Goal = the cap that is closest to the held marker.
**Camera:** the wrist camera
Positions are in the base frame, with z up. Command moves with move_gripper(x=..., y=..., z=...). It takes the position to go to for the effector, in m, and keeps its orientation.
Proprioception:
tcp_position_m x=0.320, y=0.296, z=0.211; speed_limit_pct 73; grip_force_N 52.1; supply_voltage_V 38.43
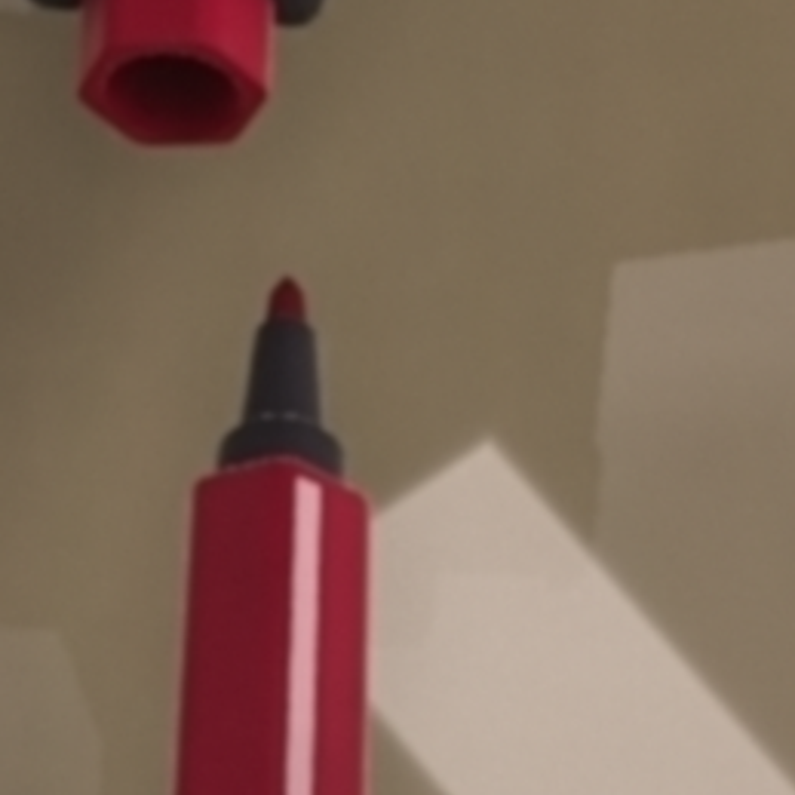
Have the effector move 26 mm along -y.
move_gripper(x=0.320, y=0.270, z=0.211)
